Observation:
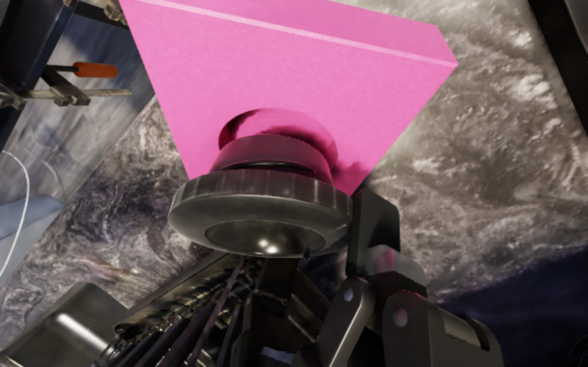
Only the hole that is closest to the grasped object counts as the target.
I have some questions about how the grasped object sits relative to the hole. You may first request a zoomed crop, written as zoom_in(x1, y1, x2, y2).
zoom_in(110, 50, 390, 330)
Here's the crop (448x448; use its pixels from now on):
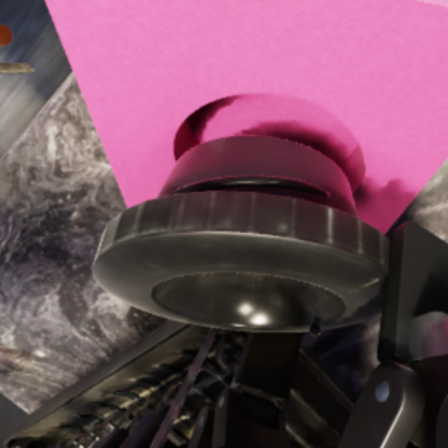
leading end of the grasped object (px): x=261, y=193
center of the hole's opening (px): x=270, y=168
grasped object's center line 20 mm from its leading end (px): x=256, y=242
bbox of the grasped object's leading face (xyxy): [171, 133, 350, 232]
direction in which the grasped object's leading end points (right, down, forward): [0.04, -0.87, 0.50]
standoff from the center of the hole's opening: 1.33 cm
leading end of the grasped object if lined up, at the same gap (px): x=268, y=196
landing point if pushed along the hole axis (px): x=264, y=165
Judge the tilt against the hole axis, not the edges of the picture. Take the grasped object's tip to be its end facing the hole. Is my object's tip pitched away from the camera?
No.
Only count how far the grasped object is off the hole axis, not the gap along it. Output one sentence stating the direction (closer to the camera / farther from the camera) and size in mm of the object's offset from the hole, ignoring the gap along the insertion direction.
The object is 1.8 mm closer to the camera.
